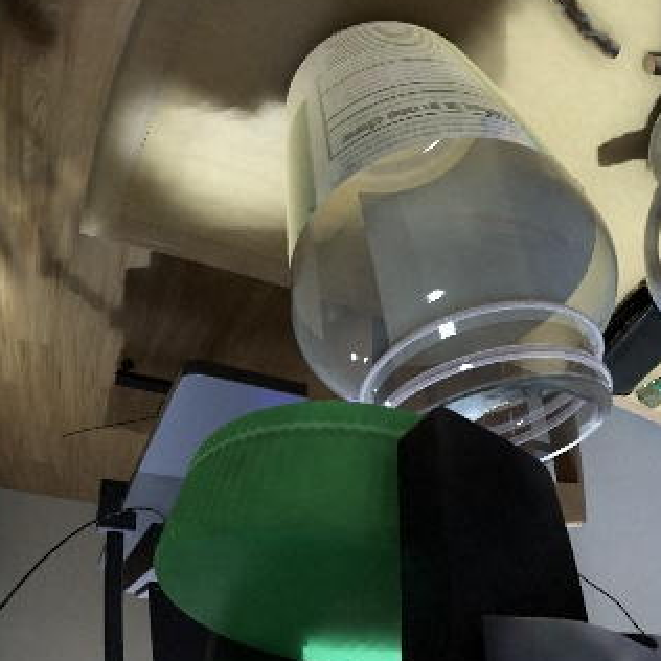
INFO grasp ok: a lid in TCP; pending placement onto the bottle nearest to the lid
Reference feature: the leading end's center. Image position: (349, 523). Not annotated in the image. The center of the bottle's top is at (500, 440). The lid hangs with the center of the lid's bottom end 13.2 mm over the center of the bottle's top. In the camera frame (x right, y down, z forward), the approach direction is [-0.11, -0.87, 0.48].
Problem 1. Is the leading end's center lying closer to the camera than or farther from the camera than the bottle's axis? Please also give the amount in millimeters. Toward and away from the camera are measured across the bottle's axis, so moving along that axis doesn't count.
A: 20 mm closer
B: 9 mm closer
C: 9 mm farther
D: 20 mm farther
B
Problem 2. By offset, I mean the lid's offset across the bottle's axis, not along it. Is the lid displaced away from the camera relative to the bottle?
No
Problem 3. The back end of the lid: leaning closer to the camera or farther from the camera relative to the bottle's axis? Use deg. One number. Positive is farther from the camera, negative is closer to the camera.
-20.7
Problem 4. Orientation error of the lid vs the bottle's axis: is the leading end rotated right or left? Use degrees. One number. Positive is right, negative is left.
7.7
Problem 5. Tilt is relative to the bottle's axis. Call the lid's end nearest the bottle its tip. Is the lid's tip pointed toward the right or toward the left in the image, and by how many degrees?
Toward the right, 7.7°
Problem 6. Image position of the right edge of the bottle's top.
(609, 415)
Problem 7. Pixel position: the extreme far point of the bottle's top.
(492, 477)
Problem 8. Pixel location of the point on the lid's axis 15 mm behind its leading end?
(339, 601)
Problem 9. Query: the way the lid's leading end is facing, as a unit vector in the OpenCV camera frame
[0.11, -0.68, 0.73]
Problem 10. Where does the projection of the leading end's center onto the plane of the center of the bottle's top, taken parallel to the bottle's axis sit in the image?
(342, 454)
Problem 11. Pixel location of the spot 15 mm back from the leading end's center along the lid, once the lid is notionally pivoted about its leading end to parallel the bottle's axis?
(359, 607)
